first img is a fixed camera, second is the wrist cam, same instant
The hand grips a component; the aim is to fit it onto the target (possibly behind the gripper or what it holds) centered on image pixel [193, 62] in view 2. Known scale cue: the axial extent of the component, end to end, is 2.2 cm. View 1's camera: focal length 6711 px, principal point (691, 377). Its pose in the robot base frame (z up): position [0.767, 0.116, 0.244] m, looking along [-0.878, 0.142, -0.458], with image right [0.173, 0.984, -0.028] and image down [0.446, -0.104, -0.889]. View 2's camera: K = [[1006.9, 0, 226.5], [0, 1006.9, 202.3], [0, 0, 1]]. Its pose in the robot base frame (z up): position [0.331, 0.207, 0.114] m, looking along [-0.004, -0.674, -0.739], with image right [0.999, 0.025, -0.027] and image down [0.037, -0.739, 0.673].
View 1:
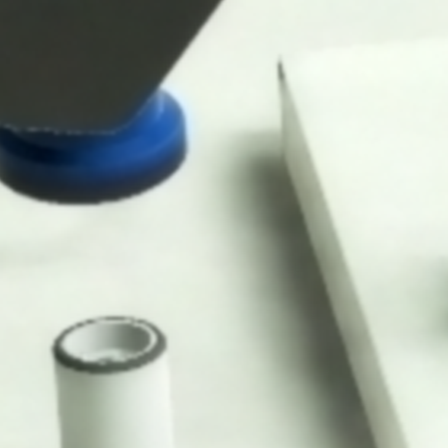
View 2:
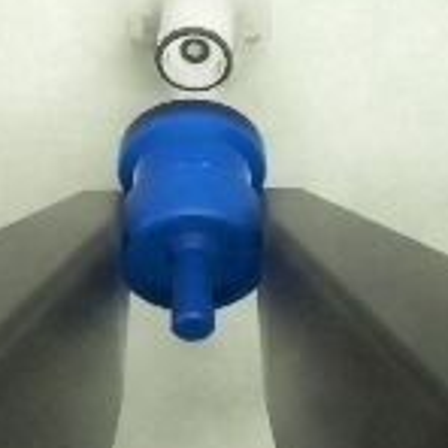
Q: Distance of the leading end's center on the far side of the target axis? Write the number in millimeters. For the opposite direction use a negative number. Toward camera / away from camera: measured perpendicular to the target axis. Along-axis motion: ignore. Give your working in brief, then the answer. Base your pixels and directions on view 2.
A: View 2: leading end at (192, 154), target at (193, 62)
View 1: leading end at (89, 160), target at (108, 340)
Let g be the gap along the axis, d the offset away from view 2's camera, and s the offset to the right in view 2
s ≈ 0.6 mm
In view 2 it looks 8.8 mm out along the axis: 0.57 g + 0.82 d = 8.8
In view 1 it looks 13.1 mm out along the axis: 0.89 g - 0.45 s = 13.1
Solving: g = 15.0 mm, d = 0.3 mm
Answer: 0.3

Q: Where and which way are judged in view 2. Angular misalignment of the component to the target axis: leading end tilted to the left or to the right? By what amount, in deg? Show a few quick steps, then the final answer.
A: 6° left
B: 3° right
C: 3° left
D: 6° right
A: Leading end at (192, 154)
20 mm back along its center line: (192, 309)
If it were straight, that would be at (179, 307)
The difference has a component of 13.6 px to the right
At about 12.03 px/mm, that's 13.6 / 12.03 = 1.1 mm
Its back end leans asin(1.1 / 20) = 3° that way, so its leading end points to the left
Answer: C
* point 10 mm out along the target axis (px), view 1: (99, 217)
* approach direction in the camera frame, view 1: [0.03, 0.89, 0.46]
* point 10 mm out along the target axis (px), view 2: (188, 118)
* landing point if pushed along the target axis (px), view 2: (199, 66)
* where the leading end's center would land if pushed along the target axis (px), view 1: (103, 344)

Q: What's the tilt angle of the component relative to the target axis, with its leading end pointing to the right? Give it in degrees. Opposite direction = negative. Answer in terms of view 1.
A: 1
